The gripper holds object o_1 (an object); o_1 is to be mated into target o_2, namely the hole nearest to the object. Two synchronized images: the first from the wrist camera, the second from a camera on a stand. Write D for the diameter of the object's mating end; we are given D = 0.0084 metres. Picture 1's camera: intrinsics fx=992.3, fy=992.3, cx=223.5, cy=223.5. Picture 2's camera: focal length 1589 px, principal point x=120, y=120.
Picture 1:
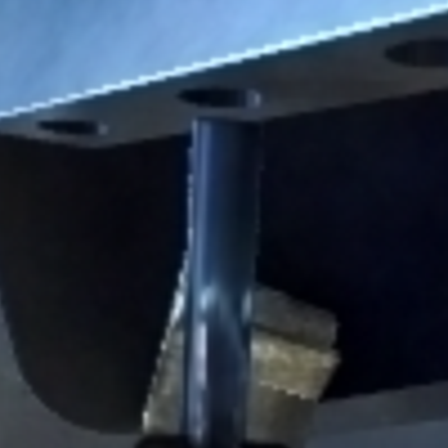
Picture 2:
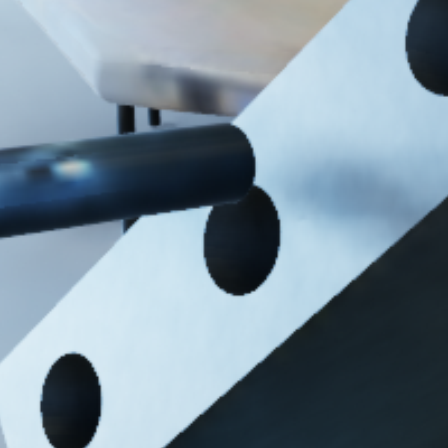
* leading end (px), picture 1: x=228, y=119
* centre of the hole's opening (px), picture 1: x=222, y=98
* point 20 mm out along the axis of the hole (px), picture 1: x=216, y=252
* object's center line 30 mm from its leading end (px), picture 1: x=216, y=360
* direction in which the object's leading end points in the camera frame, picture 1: [0.05, -0.99, -0.14]
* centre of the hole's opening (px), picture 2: x=240, y=239
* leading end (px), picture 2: x=231, y=162
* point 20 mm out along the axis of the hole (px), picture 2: x=92, y=219
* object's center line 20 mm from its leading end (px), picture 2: x=72, y=183
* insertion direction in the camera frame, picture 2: [0.78, 0.14, 0.61]
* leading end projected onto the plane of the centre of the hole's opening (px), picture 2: x=261, y=167
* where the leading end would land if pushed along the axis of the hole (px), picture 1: x=229, y=84

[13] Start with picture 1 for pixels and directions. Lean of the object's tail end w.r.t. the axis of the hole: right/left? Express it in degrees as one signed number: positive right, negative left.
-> 0

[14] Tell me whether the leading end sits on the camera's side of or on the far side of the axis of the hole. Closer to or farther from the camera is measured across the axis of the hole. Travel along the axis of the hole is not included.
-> camera's side

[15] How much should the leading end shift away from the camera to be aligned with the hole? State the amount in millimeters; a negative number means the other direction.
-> 7.9

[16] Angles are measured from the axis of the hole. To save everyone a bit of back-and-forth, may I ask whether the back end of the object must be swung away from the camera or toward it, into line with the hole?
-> Toward

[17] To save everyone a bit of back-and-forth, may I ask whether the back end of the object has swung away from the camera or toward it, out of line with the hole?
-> Away
